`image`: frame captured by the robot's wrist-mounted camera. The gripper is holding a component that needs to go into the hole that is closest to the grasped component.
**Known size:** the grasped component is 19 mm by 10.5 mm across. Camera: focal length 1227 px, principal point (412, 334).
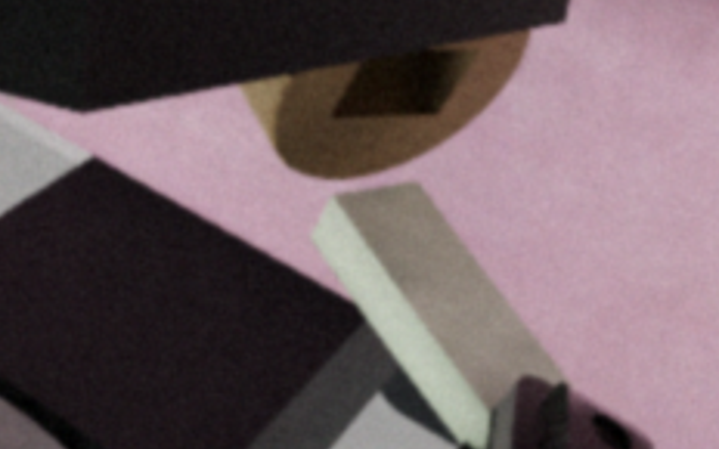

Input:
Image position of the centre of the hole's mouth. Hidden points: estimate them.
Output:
(405, 83)
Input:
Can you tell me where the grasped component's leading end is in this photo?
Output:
(364, 208)
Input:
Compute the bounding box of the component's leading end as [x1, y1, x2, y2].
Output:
[309, 180, 418, 237]
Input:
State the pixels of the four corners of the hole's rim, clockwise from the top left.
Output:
(370, 48), (481, 49), (437, 114), (328, 118)
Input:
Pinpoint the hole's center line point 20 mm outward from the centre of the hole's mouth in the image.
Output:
(463, 173)
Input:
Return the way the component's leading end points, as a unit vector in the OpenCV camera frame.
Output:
[-0.56, -0.74, 0.38]
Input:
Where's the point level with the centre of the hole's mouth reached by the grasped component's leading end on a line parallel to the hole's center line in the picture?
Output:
(322, 137)
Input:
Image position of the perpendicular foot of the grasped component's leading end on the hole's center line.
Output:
(450, 153)
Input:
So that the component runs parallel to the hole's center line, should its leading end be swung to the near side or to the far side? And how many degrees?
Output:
0 degrees
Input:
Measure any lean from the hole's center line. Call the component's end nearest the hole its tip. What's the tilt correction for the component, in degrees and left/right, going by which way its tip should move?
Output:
7° right
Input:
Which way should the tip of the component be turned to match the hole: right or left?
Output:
Right
